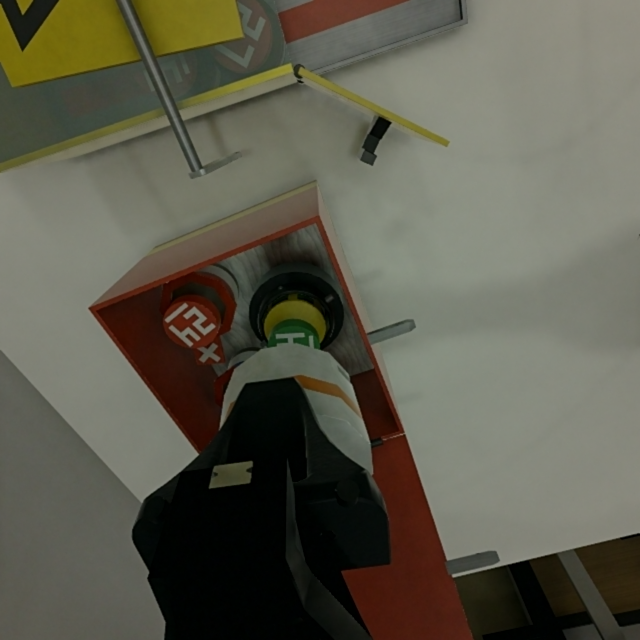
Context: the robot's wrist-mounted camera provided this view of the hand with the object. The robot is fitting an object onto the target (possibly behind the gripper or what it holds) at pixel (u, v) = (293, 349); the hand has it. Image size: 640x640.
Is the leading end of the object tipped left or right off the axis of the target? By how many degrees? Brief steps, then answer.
Leading end at (289, 397)
10 mm back along its center line: (290, 410)
If it were straight, that would be at (288, 410)
The difference has a component of 2.0 px right
At about 2.07 px/mm, that's 2.0 / 2.07 = 1.0 mm
Its rear end leans asin(1.0 / 10) = 6° that way, so its leading end points left
Answer: 6° left

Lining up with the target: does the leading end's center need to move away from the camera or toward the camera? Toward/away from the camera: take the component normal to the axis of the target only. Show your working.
Leading end at (289, 397), target at (293, 349)
Gap along the axis ≈ 51.8 mm
Pushed straight on, it lands at (293, 343)
Its miss has a component of 5.6 px toward the camera
Scale that way ≈ 1.36 px/mm
Offset = 5.6 / 1.36 = 4.1 mm
Answer: away
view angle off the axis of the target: 33°
